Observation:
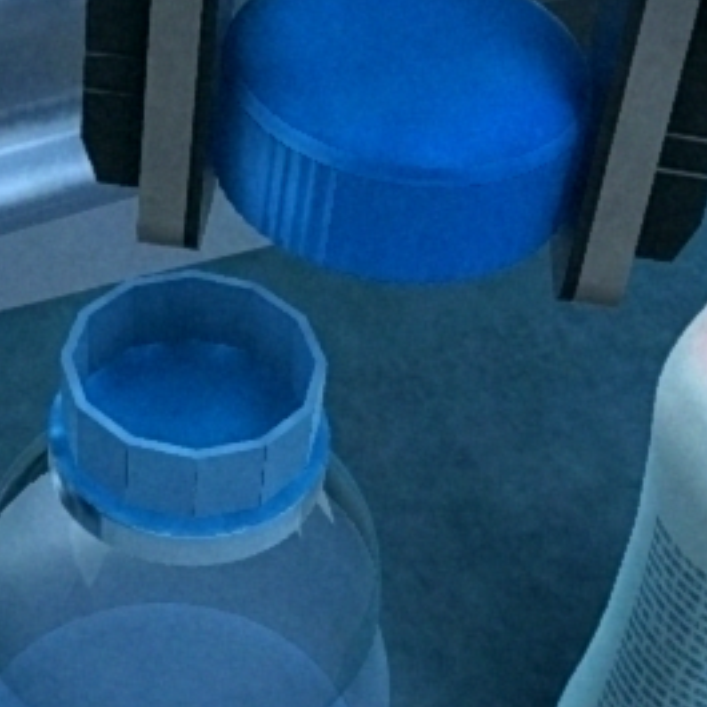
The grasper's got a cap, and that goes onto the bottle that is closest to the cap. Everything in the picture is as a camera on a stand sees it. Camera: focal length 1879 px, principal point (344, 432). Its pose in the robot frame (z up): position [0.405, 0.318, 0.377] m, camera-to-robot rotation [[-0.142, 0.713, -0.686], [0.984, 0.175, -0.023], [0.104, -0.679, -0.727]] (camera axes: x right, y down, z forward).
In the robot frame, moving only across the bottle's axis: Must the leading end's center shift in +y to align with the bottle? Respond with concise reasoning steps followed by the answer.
Move right ≈ -20.9 mm, along [-0.09, 1.00, 0.00]
Move away from the camera ≈ 8.5 mm, along [-1.00, -0.09, 0.00]
y: -20.9 × 1.0 + 8.5 × -0.09 = -21.7 mm
So: no

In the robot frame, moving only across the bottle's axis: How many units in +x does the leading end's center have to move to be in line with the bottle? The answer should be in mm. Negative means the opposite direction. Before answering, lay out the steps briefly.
Move right ≈ -20.9 mm, along [-0.09, 1.00, 0.00]
Move away from the camera ≈ 8.5 mm, along [-1.00, -0.09, 0.00]
x: -20.9 × -0.09 + 8.5 × -1.0 = -6.6 mm
So: -6.6

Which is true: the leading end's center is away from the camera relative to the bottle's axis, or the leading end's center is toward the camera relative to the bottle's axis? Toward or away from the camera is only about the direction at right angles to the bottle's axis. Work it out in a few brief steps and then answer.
Leading end at (391, 165), bottle at (194, 360)
Gap along the axis ≈ 42.2 mm
Pushed straight on, it lands at (351, 424)
Its miss has a component of 47.1 px toward the camera
Scale that way ≈ 5.56 px/mm
Offset = 47.1 / 5.56 = 8.5 mm
So: toward

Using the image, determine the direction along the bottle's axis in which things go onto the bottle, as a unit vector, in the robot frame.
[0.00, 0.00, -1.00]

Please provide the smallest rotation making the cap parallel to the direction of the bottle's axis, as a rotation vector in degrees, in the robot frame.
[0, 1, 0]

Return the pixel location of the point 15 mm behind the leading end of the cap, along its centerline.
(410, 52)

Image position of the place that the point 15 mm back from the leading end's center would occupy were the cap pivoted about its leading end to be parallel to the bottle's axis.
(409, 54)

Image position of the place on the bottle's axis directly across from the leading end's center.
(212, 97)
